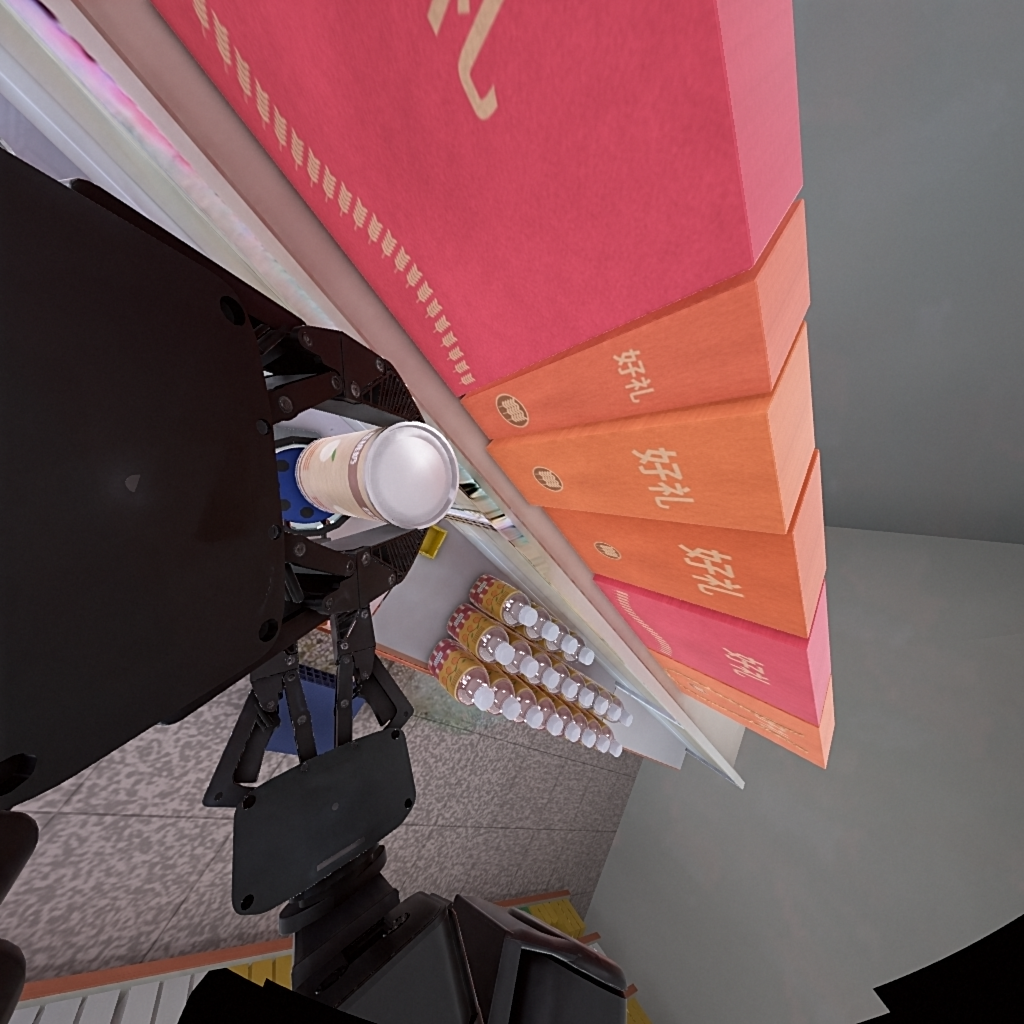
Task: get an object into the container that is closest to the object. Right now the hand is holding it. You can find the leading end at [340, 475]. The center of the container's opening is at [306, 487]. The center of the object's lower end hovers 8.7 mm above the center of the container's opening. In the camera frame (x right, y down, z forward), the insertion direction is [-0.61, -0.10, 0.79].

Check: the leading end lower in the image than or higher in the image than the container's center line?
higher
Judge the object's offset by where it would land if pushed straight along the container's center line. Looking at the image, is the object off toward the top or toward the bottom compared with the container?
It's off toward the top of the image.
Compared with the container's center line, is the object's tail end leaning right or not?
yes
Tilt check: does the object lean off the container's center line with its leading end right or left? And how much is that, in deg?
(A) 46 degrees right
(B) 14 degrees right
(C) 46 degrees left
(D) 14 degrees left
D
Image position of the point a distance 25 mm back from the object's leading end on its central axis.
[354, 475]
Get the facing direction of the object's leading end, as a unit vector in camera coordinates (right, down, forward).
[-0.78, -0.08, 0.62]
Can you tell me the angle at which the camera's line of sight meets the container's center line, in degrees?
4
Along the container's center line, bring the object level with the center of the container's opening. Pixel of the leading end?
[339, 475]
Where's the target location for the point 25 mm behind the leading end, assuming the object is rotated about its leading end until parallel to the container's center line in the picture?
[346, 475]
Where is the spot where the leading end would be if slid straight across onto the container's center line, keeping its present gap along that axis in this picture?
[306, 488]
